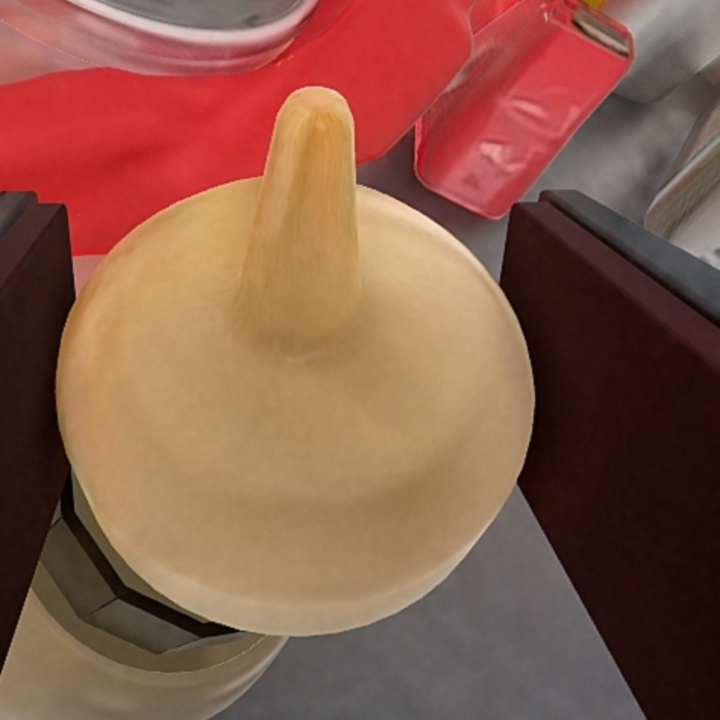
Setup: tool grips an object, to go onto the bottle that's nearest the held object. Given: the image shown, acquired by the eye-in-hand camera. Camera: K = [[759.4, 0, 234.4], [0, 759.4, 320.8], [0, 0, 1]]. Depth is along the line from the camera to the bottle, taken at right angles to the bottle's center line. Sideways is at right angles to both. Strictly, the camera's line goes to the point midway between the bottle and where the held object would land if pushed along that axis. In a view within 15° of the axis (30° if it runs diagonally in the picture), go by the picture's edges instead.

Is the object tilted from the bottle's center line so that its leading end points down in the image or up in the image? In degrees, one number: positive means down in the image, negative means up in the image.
19
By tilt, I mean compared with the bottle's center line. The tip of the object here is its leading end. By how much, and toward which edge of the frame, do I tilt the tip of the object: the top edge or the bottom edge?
19° toward the top edge
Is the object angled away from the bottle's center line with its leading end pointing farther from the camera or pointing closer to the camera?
Farther
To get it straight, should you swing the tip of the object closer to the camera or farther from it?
closer
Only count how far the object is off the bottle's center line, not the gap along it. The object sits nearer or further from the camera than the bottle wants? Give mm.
Further, 3.1 mm.
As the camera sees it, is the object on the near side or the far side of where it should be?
the far side
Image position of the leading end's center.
(286,419)
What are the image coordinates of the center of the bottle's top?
(215,462)
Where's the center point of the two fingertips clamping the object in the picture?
(285,314)
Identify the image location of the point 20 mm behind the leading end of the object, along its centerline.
(296,309)
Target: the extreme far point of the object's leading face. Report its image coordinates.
(411,297)
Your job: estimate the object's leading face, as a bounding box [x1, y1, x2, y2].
[79, 257, 497, 639]
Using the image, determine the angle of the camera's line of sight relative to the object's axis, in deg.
26
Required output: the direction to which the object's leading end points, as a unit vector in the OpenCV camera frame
[0.01, 0.55, 0.83]
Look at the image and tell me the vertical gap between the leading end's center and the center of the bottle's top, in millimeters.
11.2
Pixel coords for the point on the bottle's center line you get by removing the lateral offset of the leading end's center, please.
(260,426)
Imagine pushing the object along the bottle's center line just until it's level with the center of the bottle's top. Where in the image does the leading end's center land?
(239,455)
